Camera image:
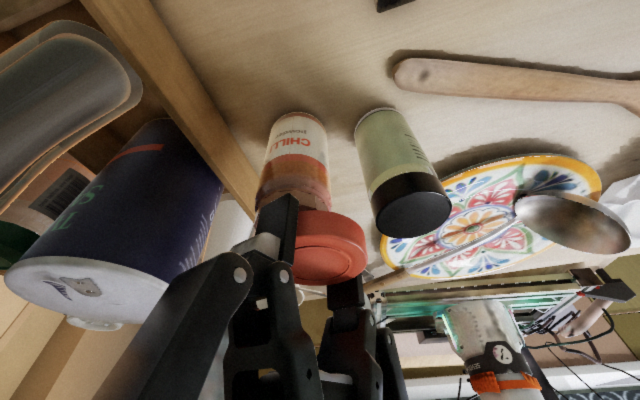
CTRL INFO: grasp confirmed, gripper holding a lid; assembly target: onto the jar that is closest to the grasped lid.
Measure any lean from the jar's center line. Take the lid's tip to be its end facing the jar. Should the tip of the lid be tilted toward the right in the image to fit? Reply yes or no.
no

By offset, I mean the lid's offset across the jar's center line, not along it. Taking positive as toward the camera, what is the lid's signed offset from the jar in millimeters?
+12.3 mm
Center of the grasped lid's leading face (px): (315, 241)
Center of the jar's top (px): (292, 228)
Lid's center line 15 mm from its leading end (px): (315, 265)
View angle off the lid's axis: 57°
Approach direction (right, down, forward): [-0.03, -0.72, 0.69]
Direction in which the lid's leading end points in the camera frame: [0.00, -0.74, 0.68]
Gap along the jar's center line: 18.1 mm
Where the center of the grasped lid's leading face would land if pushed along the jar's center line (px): (315, 216)
